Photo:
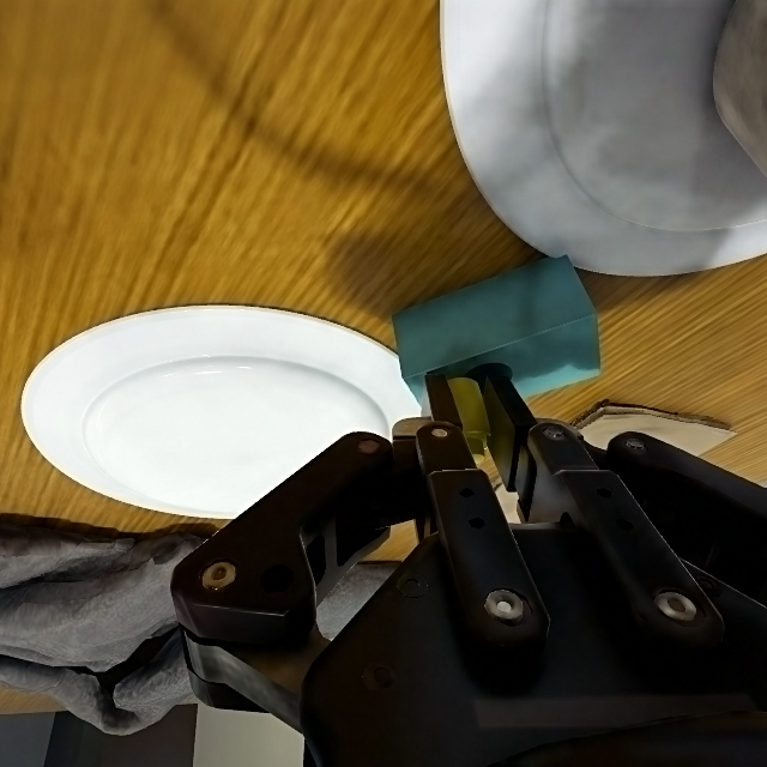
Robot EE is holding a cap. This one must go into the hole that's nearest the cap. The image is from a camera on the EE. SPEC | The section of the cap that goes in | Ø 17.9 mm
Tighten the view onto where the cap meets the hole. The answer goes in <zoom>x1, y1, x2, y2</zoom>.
<zoom>360, 310, 540, 490</zoom>
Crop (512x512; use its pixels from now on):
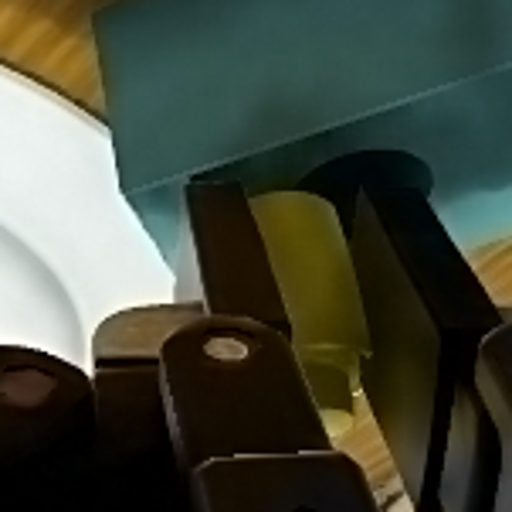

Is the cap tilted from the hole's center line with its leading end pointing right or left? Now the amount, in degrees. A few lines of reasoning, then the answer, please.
Leading end at (275, 223)
10 mm back along its center line: (288, 294)
If it were straight, that would be at (291, 291)
The difference has a component of 4.4 px left
At about 8.38 px/mm, that's 4.4 / 8.38 = 0.5 mm
Its back end leans asin(0.5 / 10) = 3° that way, so its leading end points right
Final answer: Right, 3°

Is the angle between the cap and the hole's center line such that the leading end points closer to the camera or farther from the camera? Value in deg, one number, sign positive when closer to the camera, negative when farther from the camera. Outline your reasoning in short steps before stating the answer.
If it were straight, the cap would be seen about 56° from end-on
It's seen about 59° from end-on
Its back end leans 59 - 56 = 3° farther from the camera, so its leading end points closer to the camera
Final answer: 3
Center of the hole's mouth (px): (359, 196)
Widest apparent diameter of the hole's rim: 151 px
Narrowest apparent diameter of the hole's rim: 84 px
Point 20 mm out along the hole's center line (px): (399, 332)
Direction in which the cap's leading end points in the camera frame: [-0.08, -0.84, 0.53]
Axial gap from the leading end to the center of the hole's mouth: 2.8 mm
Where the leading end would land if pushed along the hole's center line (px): (270, 205)
